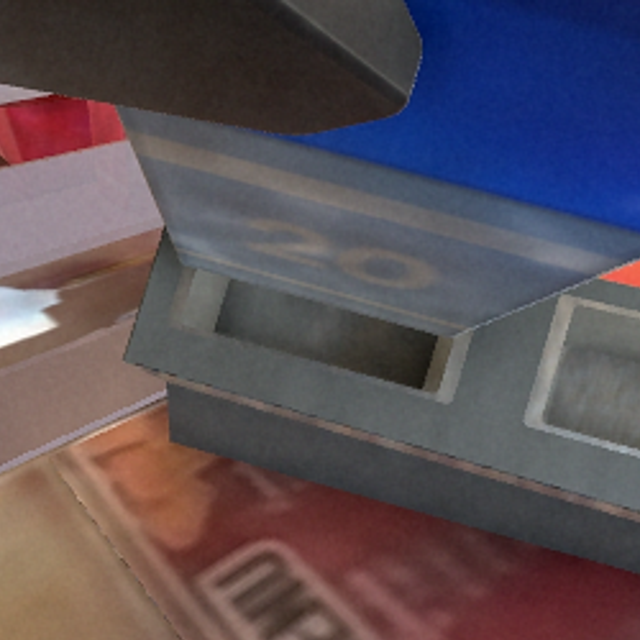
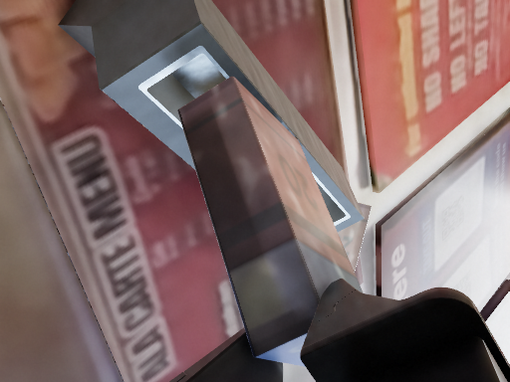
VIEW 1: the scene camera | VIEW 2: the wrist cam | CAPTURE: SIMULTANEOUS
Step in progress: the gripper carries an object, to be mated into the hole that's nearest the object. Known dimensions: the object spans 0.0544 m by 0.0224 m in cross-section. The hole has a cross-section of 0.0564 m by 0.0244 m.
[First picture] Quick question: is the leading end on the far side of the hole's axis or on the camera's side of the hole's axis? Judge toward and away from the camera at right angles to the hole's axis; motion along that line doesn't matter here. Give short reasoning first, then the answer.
The first picture: leading end at (330, 245), hole at (319, 302)
The second picture: leading end at (243, 127), hole at (217, 116)
Let g be the gap along the axis, d the offset away from the first picture's camera, and s the offset to the right in the first picture
s ≈ 2.8 mm
In the first picture it looks 10.5 mm out along the axis: 0.26 g + 0.97 d - 0.04 s = 10.5
In the second picture it looks 6.4 mm out along the axis: 0.7 g - 0.46 d + 0.54 s = 6.4
Solving: g = 12.0 mm, d = 7.7 mm
So: Far side
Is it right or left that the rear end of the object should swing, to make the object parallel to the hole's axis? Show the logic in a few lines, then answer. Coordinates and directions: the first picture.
Leading end at (330, 245)
50 mm back along its center line: (394, 108)
If it were straight, that would be at (327, 85)
The difference has a component of 65.8 px right
At about 9.5 px/mm, that's 65.8 / 9.5 = 6.9 mm
Its rear end leans asin(6.9 / 50) = 8° that way, so its leading end points left
So: Left
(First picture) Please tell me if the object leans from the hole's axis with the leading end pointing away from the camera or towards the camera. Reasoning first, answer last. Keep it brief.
Leading end at (330, 245)
50 mm back along its center line: (394, 108)
If it were straight, that would be at (327, 85)
The difference has a component of 29.9 px towards the camera
At about 8.71 px/mm, that's 29.9 / 8.71 = 3.4 mm
Its rear end leans asin(3.4 / 50) = 4° that way, so its leading end points away from the camera
So: Away
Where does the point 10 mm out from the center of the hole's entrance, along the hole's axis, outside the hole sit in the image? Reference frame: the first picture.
(318, 289)
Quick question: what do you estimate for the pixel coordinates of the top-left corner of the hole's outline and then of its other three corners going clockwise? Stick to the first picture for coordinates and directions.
(211, 219), (471, 279), (437, 394), (179, 323)
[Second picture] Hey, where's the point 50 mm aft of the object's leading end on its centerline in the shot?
(288, 247)
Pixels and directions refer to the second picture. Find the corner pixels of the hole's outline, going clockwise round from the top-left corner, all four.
(145, 89), (202, 52), (278, 138), (229, 167)
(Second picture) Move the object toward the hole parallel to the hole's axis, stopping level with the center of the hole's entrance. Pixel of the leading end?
(235, 104)
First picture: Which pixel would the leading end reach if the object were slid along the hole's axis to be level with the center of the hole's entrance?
(330, 265)
